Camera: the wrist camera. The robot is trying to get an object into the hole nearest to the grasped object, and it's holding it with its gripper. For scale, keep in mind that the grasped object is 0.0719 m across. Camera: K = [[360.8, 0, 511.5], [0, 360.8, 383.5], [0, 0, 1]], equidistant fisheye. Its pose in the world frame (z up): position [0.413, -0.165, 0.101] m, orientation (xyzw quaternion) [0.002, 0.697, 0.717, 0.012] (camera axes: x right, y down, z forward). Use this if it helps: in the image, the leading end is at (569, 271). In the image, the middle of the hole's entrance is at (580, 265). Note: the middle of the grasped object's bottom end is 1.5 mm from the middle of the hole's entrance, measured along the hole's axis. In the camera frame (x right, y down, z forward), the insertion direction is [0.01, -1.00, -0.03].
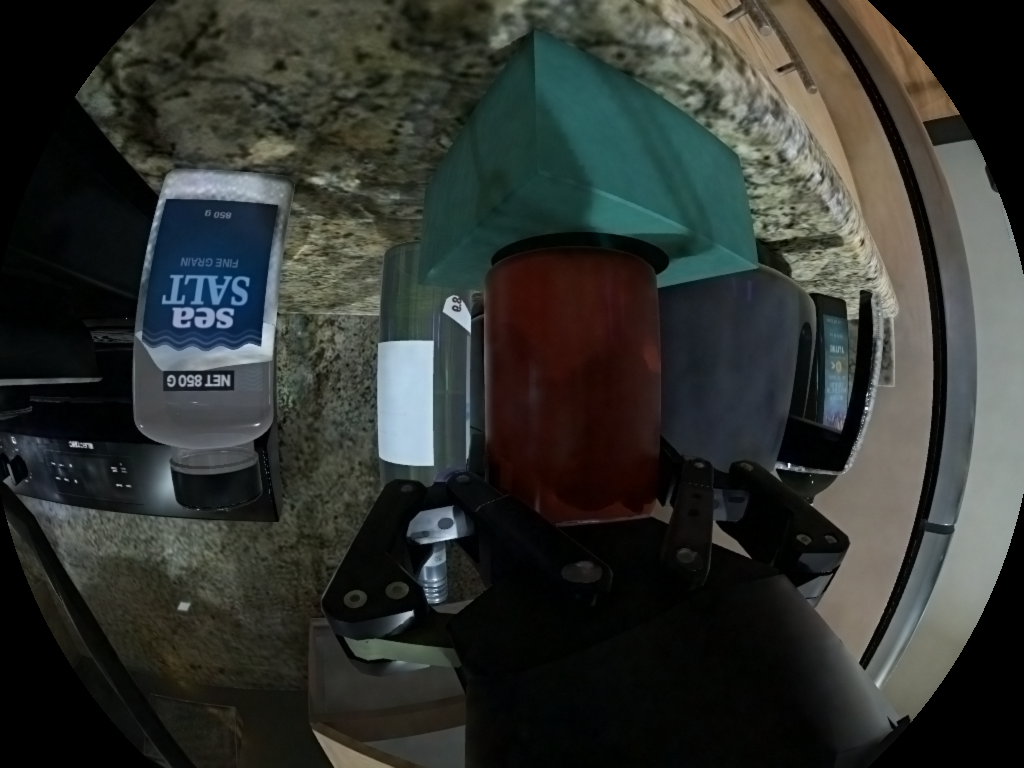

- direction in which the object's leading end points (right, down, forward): [-0.01, -1.00, -0.02]
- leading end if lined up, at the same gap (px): (580, 268)
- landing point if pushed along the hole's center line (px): (569, 268)
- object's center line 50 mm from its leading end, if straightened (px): (569, 391)

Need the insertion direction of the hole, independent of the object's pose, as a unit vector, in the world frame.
[0.00, 0.00, -1.00]

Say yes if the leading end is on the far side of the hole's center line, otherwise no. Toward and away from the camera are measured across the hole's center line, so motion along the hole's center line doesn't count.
yes

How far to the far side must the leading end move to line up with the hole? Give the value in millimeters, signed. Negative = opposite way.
-4.2

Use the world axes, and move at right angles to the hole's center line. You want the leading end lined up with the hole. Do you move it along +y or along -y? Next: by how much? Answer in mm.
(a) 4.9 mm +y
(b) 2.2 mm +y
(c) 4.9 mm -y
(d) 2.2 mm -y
c

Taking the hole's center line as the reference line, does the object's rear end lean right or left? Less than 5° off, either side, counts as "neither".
neither

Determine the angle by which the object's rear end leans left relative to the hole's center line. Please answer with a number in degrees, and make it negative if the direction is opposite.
-1.6

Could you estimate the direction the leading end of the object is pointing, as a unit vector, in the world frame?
[0.03, 0.00, -1.00]
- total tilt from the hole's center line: 1.6°
